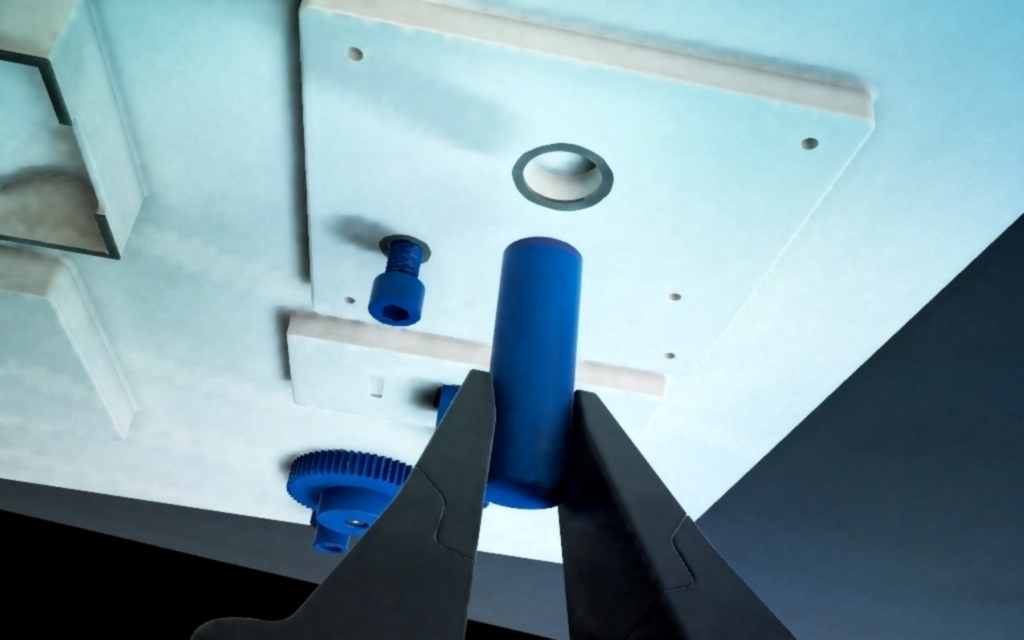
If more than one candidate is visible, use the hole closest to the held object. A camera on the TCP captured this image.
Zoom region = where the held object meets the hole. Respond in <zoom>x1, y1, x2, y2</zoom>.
<zoom>420, 0, 1010, 590</zoom>
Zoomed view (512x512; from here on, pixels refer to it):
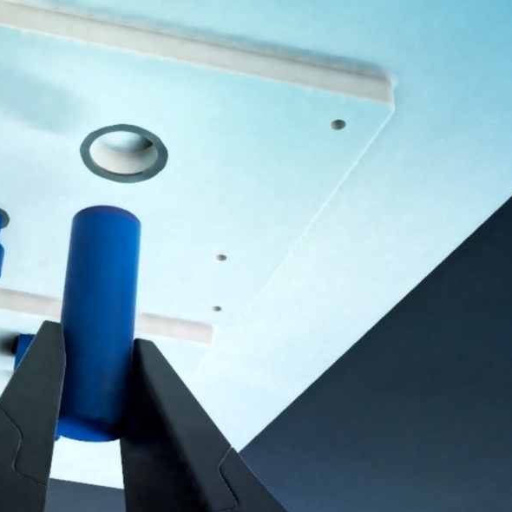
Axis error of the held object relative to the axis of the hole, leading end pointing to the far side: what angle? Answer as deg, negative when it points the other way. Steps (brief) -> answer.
If it were straight, the held object would be seen about 55° from end-on
It's seen about 57° from end-on
Its rear end leans 57 - 55 = 2° to the far side, so its leading end points to the near side
Answer: -2
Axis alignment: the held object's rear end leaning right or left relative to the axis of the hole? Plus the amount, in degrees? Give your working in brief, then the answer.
Leading end at [106, 223]
30 mm back along its center line: [95, 342]
If it were straight, that would be at [94, 339]
The difference has a component of 0.9 px right
At about 4.74 px/mm, that's 0.9 / 4.74 = 0.2 mm
Its rear end leans asin(0.2 / 30) = 0° that way
Answer: 0°
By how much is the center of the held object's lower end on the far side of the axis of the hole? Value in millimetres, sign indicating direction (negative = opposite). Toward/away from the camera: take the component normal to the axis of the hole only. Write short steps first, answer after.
Leading end at [106, 223], hole at [123, 154]
Gap along the axis ≈ 23.6 mm
Pushed straight in, it lands at [115, 144]
Its miss has a component of 9.0 px to the near side
Scale that way ≈ 2.66 px/mm
Offset = 9.0 / 2.66 = 3.4 mm
Answer: -3.4
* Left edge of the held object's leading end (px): [72, 220]
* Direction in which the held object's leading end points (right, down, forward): [0.10, -0.87, 0.48]
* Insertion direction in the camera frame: [0.10, -0.85, 0.52]
